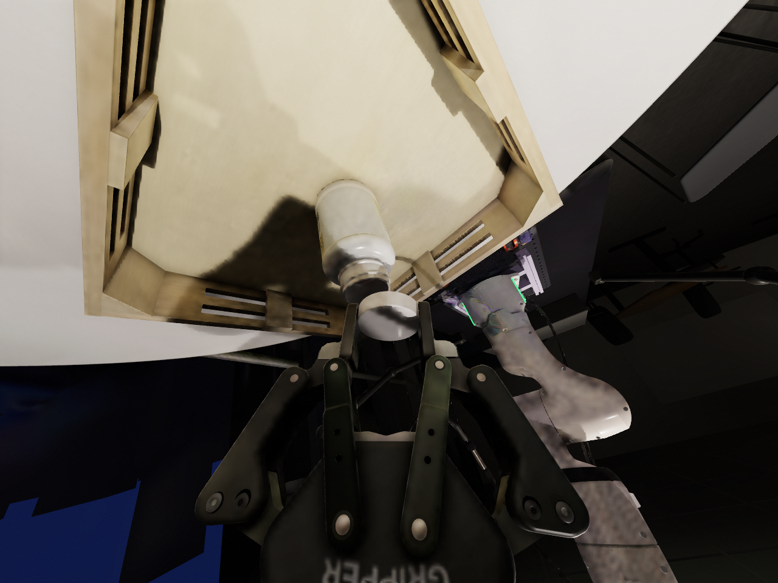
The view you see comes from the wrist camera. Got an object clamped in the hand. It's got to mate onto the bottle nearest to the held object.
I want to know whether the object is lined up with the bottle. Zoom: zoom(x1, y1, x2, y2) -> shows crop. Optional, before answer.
zoom(330, 240, 470, 380)
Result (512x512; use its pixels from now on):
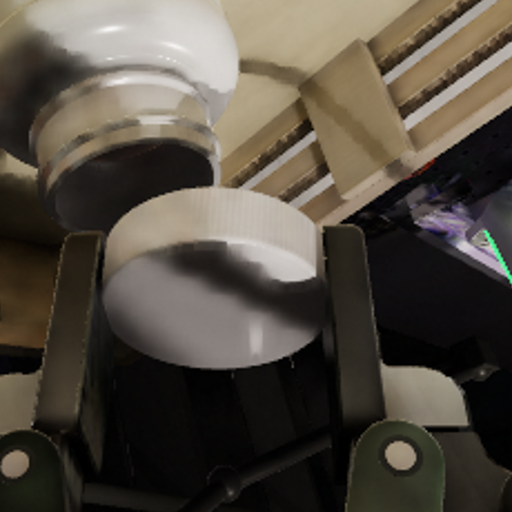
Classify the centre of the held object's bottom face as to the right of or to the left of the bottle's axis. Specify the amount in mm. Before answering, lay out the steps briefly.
Leading end at (216, 260), bottle at (135, 192)
Gap along the axis ≈ 20.6 mm
Pushed straight on, it lands at (190, 169)
Its miss has a component of 58.3 px to the right
Scale that way ≈ 5.11 px/mm
Offset = 58.3 / 5.11 = 11.4 mm
Final answer: Right, 11.4 mm
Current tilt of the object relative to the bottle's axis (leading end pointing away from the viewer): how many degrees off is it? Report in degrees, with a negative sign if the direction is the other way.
11
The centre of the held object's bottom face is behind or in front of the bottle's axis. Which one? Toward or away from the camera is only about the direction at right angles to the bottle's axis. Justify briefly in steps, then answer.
Leading end at (216, 260), bottle at (135, 192)
Gap along the axis ≈ 20.6 mm
Pushed straight on, it lands at (190, 169)
Its miss has a component of 7.9 px toward the viewer
Scale that way ≈ 2.74 px/mm
Offset = 7.9 / 2.74 = 2.9 mm
Final answer: In front
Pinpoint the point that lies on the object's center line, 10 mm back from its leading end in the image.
(215, 306)
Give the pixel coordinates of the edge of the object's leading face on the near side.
(206, 186)
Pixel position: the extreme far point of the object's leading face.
(224, 322)
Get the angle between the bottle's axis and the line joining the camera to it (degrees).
58°
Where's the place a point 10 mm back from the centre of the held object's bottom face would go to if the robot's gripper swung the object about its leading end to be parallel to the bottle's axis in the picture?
(230, 309)
